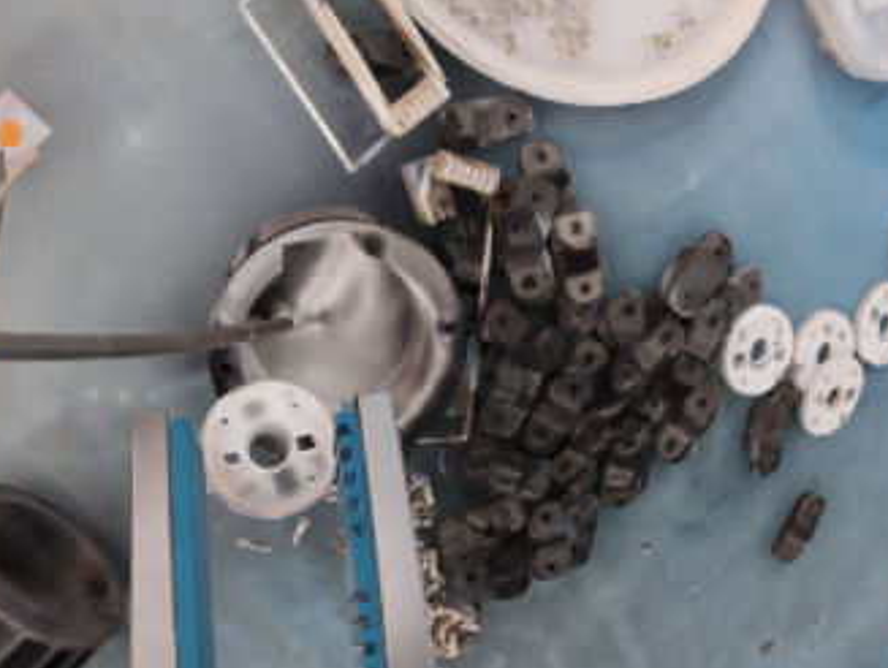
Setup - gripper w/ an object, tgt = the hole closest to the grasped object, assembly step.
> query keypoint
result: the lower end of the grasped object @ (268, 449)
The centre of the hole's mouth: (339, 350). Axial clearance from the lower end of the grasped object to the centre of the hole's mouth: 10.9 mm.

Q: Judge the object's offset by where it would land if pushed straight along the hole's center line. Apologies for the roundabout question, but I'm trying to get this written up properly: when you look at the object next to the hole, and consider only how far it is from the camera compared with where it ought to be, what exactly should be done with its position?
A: Move it closer to the camera
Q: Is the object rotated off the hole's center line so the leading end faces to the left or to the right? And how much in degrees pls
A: Left, 1 deg
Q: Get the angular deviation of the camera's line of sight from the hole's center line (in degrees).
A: 16 deg
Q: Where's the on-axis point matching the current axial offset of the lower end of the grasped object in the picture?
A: (344, 365)
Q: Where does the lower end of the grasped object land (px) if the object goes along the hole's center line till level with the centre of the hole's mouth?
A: (268, 428)
